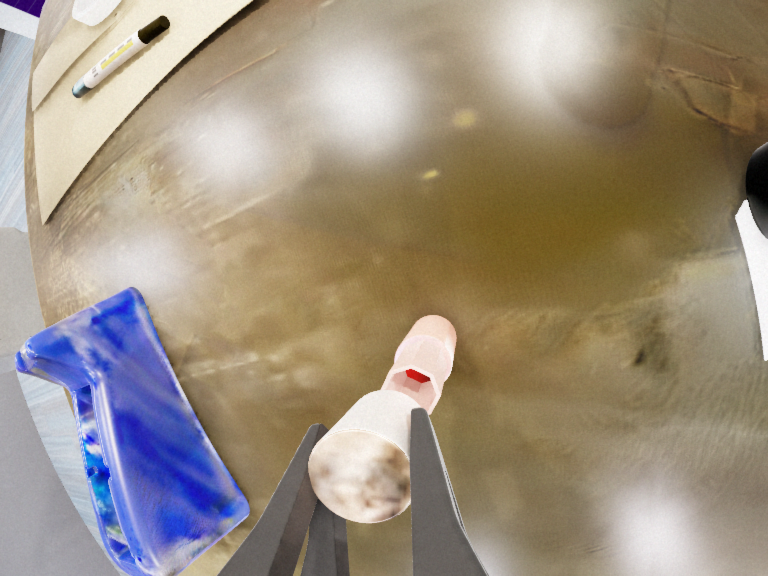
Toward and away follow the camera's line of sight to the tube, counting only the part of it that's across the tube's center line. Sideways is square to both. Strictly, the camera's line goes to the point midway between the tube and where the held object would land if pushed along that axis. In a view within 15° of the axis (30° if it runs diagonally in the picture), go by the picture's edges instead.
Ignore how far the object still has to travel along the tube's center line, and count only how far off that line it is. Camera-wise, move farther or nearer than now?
Nearer

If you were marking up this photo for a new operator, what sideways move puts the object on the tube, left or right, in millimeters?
Right, 2.0 mm

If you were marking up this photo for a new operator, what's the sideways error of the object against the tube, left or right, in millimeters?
Left, 2.0 mm

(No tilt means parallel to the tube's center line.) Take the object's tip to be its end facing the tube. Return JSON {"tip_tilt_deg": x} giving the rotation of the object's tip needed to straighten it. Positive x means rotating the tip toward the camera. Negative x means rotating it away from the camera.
{"tip_tilt_deg": 8}
